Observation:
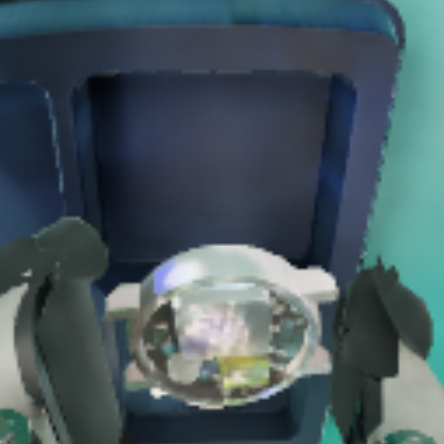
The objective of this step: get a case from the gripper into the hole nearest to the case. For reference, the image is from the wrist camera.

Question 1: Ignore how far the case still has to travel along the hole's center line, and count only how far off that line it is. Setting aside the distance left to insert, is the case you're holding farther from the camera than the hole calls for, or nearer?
Farther
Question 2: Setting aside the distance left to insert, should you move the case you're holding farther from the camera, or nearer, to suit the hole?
Nearer
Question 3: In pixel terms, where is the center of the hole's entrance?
[213, 194]
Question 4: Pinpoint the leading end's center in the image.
[222, 312]
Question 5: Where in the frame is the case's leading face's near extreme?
[215, 240]
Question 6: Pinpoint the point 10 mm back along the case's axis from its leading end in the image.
[225, 348]
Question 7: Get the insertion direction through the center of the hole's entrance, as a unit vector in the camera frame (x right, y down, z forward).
[-0.08, -0.75, 0.66]
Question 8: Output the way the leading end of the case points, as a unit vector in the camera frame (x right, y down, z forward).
[-0.07, -0.76, 0.65]
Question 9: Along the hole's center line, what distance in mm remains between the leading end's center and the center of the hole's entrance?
36.9 mm
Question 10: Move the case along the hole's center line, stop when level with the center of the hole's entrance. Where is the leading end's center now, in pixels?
[213, 211]
